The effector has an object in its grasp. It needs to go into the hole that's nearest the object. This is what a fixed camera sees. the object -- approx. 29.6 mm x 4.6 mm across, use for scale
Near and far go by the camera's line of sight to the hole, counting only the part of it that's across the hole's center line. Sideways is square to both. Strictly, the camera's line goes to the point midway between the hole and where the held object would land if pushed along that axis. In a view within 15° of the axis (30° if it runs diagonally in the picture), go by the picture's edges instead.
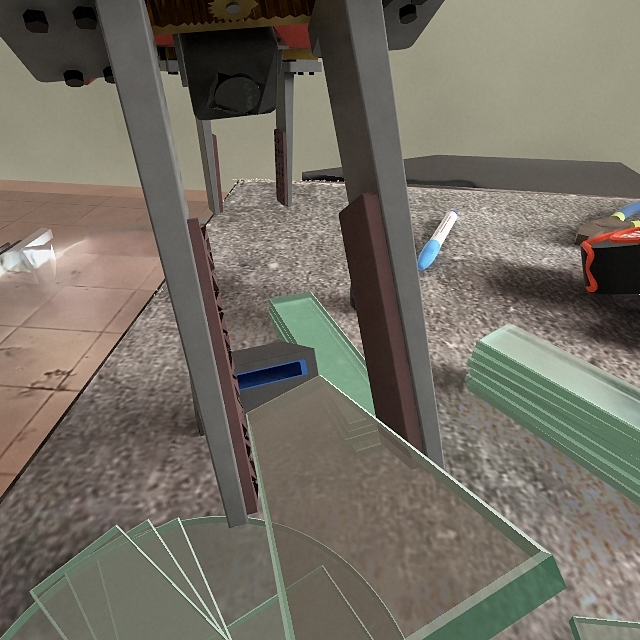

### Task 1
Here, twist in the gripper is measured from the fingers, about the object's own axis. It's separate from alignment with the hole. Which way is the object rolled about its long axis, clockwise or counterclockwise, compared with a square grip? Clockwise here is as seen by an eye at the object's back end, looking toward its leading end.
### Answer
Counterclockwise
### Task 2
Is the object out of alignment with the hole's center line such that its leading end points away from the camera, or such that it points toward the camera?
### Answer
Away
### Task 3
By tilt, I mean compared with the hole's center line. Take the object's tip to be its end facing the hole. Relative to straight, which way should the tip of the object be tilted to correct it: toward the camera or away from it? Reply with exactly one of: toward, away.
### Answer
toward
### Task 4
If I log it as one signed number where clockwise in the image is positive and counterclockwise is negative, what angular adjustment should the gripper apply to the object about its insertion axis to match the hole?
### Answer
16°
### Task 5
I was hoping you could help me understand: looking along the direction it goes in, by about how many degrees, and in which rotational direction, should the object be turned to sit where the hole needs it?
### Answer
16° clockwise
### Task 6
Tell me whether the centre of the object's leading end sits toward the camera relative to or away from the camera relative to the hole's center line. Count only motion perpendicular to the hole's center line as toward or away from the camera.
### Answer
Away
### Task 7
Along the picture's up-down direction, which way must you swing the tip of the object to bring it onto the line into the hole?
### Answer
Downward
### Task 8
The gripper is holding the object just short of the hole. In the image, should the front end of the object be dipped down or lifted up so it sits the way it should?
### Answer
down
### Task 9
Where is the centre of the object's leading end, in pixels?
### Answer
[286, 399]
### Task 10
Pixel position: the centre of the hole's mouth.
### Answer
[264, 376]
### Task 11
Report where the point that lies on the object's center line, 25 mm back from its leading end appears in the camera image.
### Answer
[296, 416]
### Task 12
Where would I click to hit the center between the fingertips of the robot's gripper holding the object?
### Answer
[329, 473]
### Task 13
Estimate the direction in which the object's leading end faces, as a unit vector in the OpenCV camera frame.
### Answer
[-0.20, -0.04, 0.98]
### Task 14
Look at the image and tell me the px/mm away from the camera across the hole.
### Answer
2.5
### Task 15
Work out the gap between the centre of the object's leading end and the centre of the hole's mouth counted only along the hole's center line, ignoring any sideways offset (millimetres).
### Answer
21
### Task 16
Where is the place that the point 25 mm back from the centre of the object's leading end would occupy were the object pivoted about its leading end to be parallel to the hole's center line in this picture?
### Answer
[310, 413]
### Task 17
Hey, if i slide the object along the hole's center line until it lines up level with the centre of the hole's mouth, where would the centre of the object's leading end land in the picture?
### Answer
[270, 389]
